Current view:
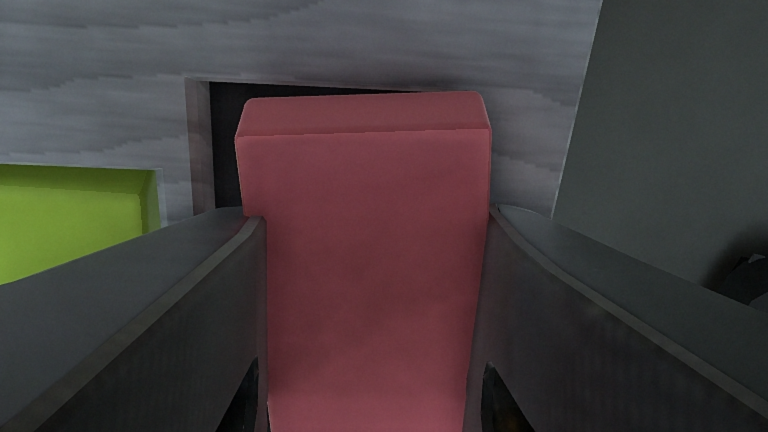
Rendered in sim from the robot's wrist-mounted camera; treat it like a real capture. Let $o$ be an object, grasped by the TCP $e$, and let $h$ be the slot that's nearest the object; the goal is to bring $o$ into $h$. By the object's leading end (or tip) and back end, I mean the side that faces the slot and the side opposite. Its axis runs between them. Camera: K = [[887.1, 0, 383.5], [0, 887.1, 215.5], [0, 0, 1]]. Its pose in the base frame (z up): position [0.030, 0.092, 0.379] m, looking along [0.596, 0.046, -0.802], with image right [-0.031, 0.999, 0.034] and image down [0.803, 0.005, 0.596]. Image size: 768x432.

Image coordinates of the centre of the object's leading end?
(372, 308)
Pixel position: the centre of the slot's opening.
(318, 299)
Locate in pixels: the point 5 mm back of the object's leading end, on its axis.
(372, 342)
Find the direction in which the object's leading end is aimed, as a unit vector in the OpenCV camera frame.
[-0.02, -0.51, 0.86]
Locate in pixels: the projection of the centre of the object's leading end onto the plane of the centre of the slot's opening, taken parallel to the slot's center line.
(371, 283)
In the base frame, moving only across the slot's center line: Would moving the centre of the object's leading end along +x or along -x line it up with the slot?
+x
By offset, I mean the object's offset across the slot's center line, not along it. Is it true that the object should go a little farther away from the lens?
Yes
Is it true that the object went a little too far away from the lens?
No
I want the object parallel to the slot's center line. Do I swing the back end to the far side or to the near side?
Far side
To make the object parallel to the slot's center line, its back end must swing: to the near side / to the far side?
Far side
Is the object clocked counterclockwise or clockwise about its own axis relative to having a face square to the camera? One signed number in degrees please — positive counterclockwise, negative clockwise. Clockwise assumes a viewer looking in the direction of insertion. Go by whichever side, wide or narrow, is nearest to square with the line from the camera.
2
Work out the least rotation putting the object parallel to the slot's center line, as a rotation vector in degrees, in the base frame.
[-1, 6, 0]
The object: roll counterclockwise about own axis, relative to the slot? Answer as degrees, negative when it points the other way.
6
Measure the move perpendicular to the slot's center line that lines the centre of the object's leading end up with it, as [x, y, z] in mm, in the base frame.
[2.0, -5.1, 0.0]
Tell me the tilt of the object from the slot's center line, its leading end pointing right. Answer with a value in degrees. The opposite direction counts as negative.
1
